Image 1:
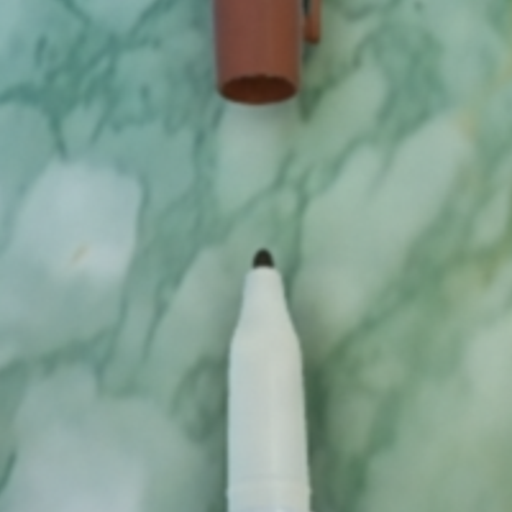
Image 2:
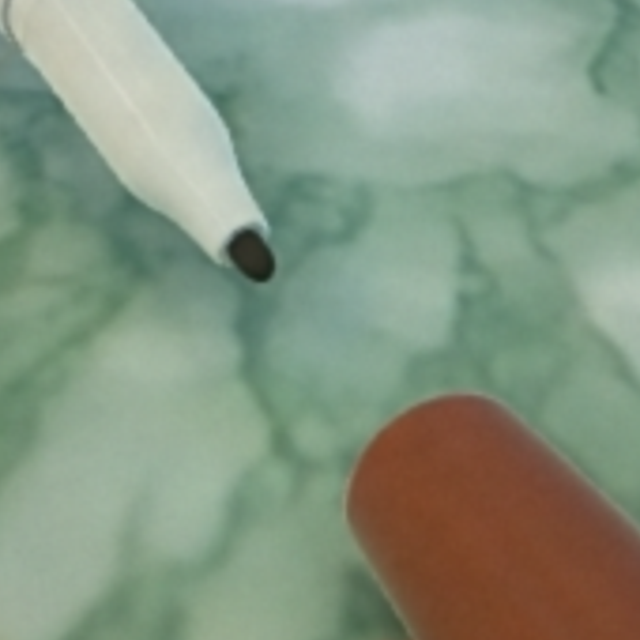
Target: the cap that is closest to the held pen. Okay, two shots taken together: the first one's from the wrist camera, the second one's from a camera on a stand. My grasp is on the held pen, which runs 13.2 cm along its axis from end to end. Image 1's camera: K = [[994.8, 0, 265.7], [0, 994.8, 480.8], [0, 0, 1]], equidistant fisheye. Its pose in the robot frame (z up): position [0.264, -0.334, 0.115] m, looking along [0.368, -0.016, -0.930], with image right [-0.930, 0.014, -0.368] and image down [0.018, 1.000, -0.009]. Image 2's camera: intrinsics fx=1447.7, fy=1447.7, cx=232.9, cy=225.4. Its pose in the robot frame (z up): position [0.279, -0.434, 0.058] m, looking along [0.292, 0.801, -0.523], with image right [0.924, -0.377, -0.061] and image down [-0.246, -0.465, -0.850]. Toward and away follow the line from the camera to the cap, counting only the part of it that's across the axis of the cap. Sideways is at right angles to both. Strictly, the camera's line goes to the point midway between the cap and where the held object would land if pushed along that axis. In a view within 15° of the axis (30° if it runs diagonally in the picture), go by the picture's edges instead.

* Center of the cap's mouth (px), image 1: (258, 90)
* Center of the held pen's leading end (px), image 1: (262, 249)
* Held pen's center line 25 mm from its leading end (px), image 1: (267, 449)
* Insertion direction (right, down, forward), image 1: [-0.02, -1.00, 0.00]
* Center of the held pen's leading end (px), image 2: (268, 277)
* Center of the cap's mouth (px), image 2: (433, 476)
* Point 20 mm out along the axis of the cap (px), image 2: (278, 286)
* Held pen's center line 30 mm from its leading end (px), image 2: (75, 22)
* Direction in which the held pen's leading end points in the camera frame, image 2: [0.47, 0.62, -0.62]
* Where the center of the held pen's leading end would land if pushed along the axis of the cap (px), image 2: (428, 474)
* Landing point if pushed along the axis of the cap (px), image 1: (259, 88)
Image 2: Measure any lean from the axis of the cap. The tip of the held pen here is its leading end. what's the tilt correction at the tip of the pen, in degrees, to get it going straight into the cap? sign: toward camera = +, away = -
+15°
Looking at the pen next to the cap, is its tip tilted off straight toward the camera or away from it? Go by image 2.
Its tip is tilted off away from the camera.
